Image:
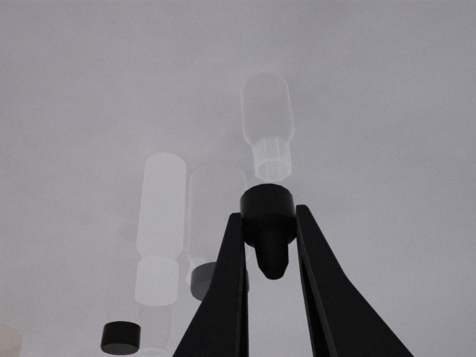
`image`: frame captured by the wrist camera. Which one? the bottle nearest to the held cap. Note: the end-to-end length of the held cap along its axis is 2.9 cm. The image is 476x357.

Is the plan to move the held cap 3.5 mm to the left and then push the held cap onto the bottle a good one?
No. That move goes the wrong way. Swing the held cap's tail end 8 degrees further from the camera, pivoting on its leading end. Shift the held cap 3.5 mm to the right. Then slide it straight on.
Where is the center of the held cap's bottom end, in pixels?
[266, 202]
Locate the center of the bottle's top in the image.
[273, 170]
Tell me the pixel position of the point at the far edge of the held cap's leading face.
[268, 220]
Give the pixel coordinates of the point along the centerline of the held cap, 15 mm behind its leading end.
[269, 236]
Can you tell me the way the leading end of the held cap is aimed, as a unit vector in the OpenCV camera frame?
[-0.02, -0.69, 0.73]
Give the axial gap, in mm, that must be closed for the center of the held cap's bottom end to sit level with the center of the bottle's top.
13.2 mm
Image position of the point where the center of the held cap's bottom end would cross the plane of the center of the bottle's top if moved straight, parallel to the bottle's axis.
[263, 172]
